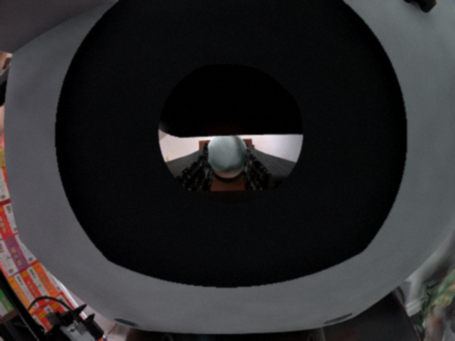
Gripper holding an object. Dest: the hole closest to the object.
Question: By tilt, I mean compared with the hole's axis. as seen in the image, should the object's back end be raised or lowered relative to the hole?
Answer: it should be lowered.
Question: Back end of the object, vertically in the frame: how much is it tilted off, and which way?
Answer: 3°, up
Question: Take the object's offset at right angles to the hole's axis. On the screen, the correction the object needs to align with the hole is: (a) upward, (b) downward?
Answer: (b) downward
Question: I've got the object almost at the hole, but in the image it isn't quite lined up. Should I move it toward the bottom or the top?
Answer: bottom
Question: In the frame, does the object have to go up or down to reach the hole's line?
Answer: It has to go down in the frame.
